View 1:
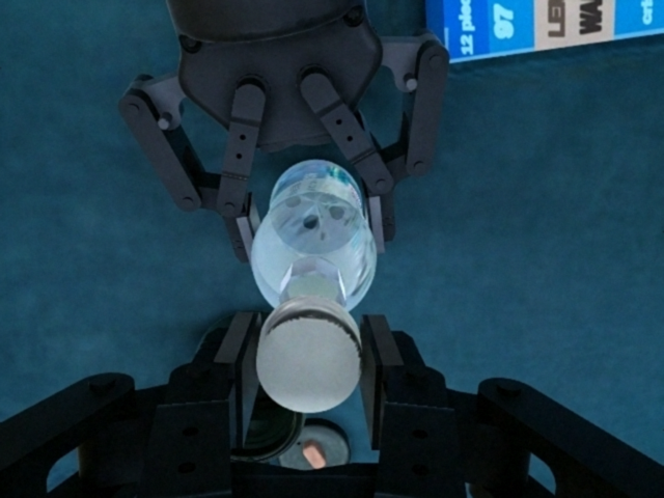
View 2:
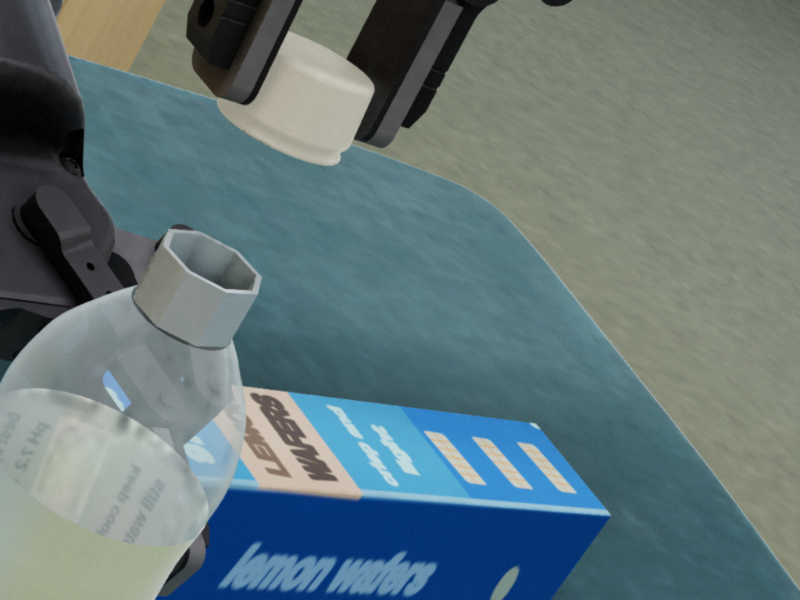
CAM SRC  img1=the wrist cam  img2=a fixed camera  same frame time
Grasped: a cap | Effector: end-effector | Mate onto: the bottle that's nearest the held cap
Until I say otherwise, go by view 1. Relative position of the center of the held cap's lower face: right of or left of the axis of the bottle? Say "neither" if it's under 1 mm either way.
neither
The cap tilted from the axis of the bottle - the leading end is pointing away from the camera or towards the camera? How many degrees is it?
away, 6°
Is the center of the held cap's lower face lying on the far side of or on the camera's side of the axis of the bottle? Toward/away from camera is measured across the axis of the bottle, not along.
camera's side
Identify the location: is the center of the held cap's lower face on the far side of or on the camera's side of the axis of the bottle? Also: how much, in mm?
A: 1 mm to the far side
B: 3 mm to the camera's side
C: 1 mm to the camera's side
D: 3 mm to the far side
B
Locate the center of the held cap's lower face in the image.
[310, 339]
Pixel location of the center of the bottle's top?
[312, 301]
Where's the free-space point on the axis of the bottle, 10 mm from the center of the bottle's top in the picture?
[312, 313]
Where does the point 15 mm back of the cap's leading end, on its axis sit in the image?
[309, 359]
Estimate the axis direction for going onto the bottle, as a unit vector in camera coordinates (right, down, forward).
[-0.02, -0.32, 0.95]
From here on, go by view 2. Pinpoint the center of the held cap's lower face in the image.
[277, 131]
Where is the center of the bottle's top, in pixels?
[213, 261]
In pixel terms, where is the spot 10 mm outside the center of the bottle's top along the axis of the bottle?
[233, 225]
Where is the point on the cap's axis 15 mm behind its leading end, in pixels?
[307, 72]
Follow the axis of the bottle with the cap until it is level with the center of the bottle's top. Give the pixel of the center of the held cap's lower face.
[208, 254]
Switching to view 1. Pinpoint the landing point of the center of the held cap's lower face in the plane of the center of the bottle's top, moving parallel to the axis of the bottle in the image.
[312, 295]
